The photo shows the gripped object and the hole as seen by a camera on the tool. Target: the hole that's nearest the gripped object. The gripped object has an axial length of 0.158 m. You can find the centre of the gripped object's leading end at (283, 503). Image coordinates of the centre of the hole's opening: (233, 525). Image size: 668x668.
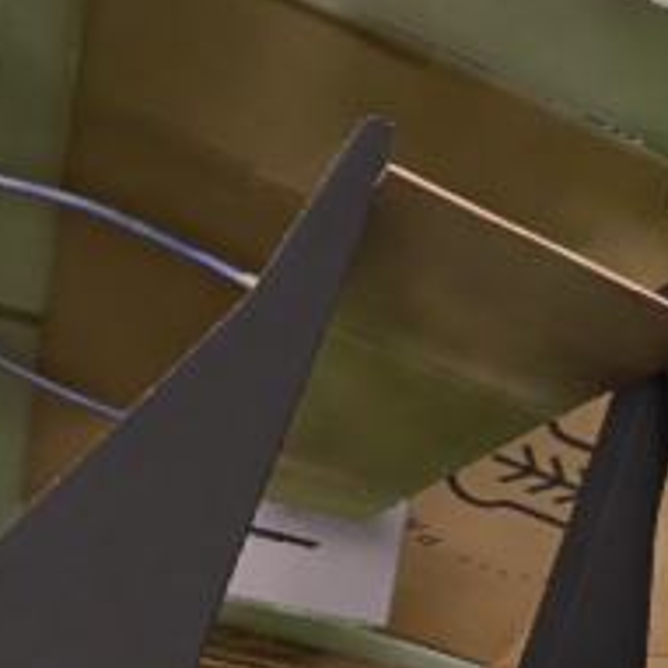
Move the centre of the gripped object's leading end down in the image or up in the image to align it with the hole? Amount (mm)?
5.3 mm down

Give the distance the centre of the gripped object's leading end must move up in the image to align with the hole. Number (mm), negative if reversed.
-5.3

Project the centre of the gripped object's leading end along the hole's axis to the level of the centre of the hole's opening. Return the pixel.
(280, 506)

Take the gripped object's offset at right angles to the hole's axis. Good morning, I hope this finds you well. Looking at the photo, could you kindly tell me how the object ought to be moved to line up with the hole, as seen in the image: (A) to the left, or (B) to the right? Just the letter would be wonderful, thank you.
A

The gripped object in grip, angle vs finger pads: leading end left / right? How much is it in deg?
1° left

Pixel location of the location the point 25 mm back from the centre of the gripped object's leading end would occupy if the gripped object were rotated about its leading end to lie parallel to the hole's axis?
(296, 489)

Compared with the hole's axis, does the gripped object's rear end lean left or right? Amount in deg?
4° right

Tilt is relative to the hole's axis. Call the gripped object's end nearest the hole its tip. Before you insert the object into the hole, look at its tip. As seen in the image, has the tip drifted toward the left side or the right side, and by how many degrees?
The left side, 4 degrees

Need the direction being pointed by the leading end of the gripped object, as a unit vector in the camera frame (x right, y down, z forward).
[-0.34, 0.30, 0.89]

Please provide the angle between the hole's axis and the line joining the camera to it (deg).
8

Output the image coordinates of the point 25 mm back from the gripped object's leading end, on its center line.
(304, 485)

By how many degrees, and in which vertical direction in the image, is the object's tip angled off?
3° down

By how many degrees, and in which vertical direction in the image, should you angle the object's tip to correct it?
3° up
